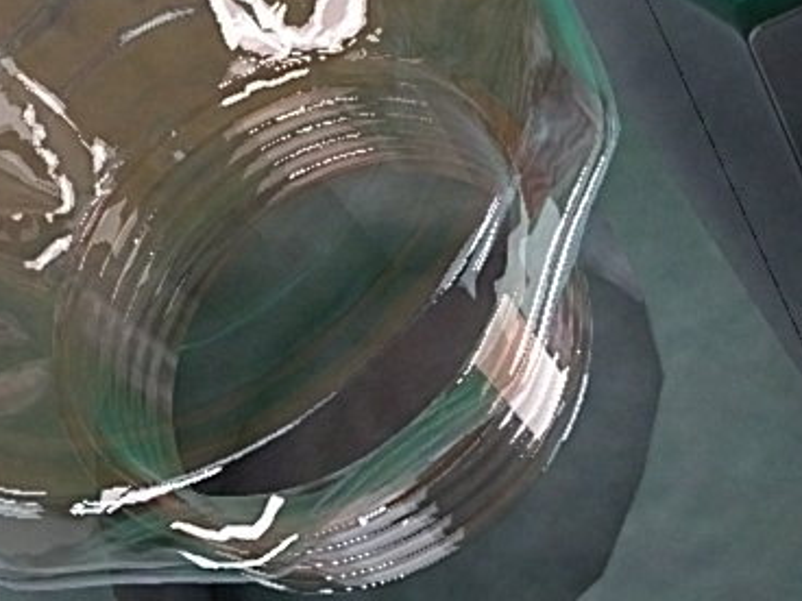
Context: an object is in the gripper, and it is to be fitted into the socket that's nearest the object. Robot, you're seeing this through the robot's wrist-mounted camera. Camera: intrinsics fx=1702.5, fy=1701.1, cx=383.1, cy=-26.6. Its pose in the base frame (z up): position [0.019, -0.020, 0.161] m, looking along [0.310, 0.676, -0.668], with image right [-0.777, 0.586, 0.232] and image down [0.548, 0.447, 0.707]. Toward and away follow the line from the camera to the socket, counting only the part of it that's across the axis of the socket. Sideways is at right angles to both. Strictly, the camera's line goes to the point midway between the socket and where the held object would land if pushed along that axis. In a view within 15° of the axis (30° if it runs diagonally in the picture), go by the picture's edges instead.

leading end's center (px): [363, 356]
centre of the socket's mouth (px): [361, 401]
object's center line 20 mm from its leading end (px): [273, 253]
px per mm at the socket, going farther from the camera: 9.3
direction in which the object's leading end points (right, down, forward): [0.37, 0.59, 0.72]
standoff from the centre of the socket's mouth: 1.7 mm
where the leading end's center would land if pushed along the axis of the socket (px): [370, 363]
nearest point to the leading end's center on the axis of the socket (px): [354, 394]
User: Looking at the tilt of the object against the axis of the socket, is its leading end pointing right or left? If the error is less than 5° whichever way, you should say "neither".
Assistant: neither
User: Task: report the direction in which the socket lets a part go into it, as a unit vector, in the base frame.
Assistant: [0.25, 0.97, 0.00]
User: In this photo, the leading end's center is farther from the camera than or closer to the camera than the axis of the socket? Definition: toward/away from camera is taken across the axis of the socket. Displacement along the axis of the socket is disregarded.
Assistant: farther
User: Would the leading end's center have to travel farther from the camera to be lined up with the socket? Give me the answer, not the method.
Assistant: no
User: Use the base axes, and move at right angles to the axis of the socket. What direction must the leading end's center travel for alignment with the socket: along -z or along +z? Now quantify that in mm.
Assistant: 3.3 mm +z
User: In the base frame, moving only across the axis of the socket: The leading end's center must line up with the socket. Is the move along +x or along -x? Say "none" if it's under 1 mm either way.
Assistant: +x
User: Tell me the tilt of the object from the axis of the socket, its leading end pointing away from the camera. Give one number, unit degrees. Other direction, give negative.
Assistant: -0.9
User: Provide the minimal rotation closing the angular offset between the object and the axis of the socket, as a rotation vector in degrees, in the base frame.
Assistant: [-1, 0, 1]
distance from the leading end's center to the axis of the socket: 3.7 mm
